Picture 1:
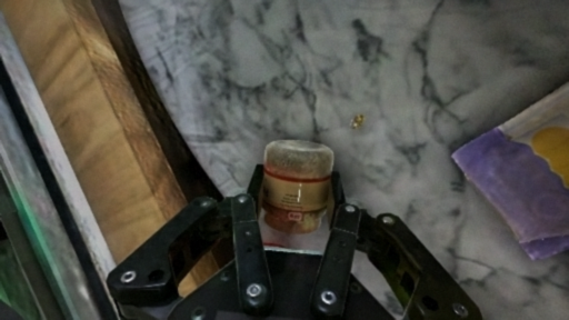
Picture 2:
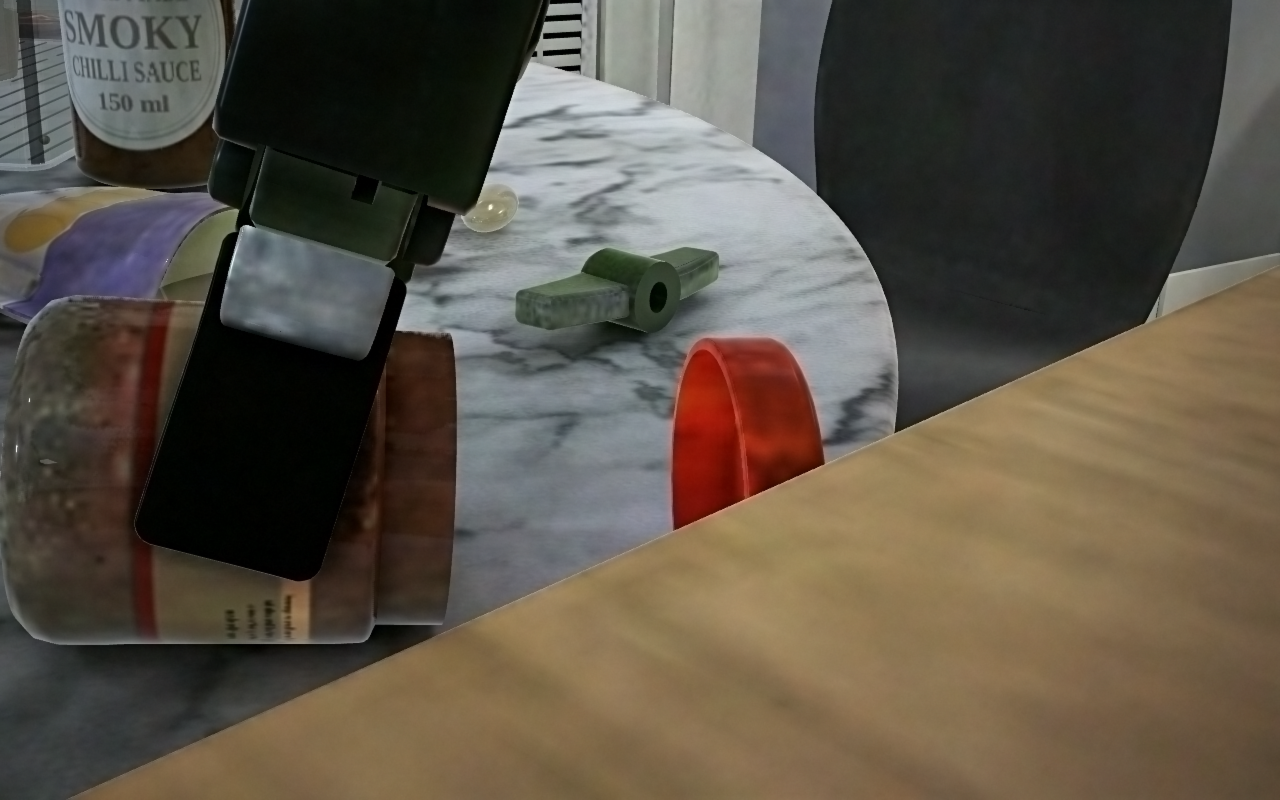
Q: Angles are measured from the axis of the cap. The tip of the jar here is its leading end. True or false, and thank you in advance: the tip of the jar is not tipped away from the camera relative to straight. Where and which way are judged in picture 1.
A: False
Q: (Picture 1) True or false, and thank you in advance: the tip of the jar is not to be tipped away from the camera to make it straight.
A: True
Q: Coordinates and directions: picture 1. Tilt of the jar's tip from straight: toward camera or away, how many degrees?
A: Away, 3.1°
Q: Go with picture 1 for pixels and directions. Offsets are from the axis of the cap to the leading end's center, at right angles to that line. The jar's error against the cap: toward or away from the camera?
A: Toward
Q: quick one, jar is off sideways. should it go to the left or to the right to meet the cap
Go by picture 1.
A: to the left
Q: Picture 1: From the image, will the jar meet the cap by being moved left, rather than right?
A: Yes
